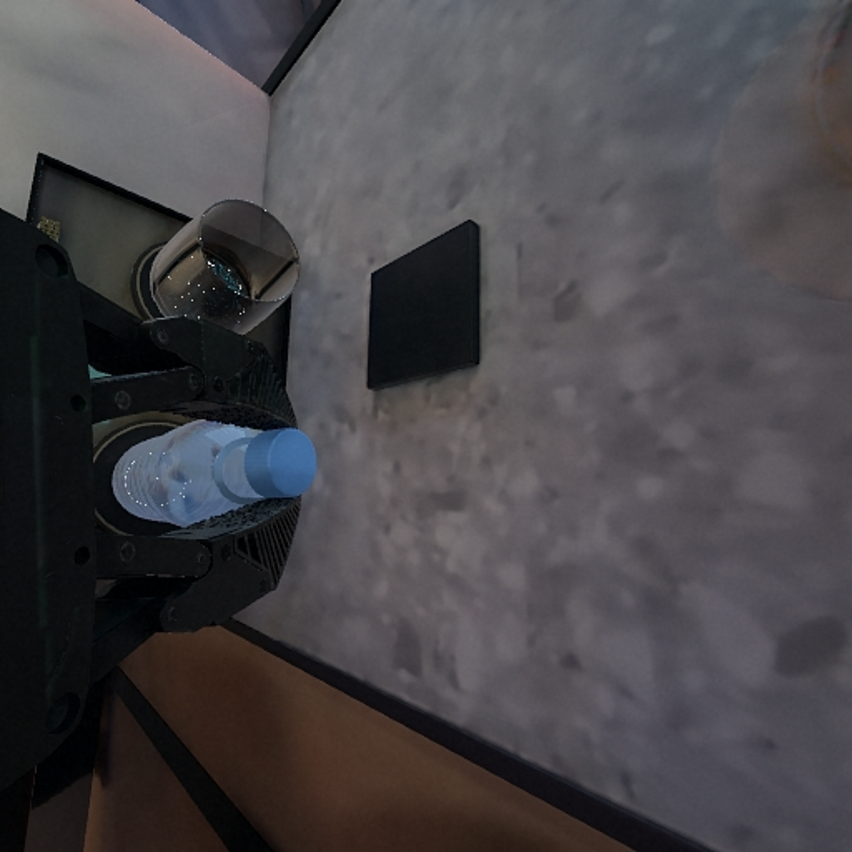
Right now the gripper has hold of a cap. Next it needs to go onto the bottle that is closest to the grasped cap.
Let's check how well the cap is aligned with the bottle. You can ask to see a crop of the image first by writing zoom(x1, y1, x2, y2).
zoom(190, 400, 360, 570)
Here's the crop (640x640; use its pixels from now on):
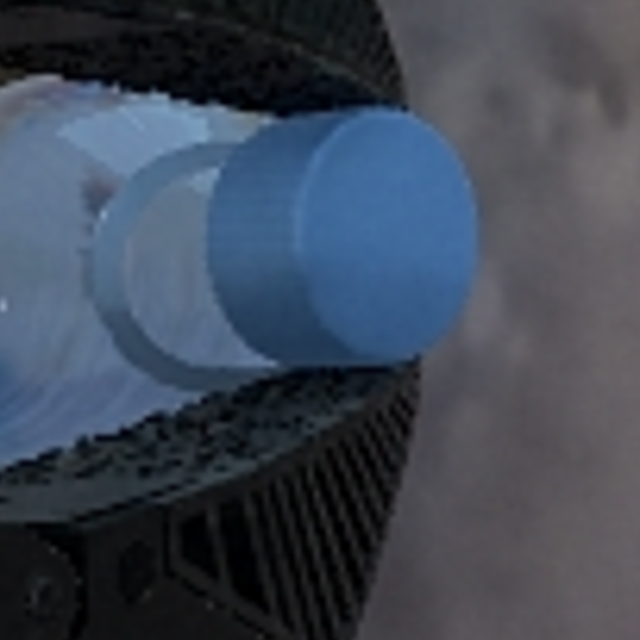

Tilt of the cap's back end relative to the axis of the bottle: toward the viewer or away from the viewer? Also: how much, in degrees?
18° away

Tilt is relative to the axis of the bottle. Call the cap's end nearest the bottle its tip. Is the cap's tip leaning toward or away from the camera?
It's leaning toward the camera.

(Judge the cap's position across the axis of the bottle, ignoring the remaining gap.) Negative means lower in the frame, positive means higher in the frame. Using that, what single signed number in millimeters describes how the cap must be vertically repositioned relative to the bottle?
-2 mm

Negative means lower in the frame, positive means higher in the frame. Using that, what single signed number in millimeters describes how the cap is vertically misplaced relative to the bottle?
+2 mm

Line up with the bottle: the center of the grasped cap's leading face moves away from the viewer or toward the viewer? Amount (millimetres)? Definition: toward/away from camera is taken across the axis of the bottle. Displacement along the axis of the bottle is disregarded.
2 mm toward

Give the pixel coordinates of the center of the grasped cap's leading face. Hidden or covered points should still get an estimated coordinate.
(308, 241)

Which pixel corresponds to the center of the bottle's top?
(263, 263)

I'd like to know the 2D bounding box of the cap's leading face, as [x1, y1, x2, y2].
[203, 116, 398, 368]

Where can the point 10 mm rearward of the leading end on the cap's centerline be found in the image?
(371, 236)

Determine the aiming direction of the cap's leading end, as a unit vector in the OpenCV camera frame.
[-0.89, 0.10, 0.44]

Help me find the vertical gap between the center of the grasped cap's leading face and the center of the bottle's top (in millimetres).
7

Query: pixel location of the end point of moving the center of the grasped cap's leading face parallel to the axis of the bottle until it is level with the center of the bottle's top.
(281, 244)
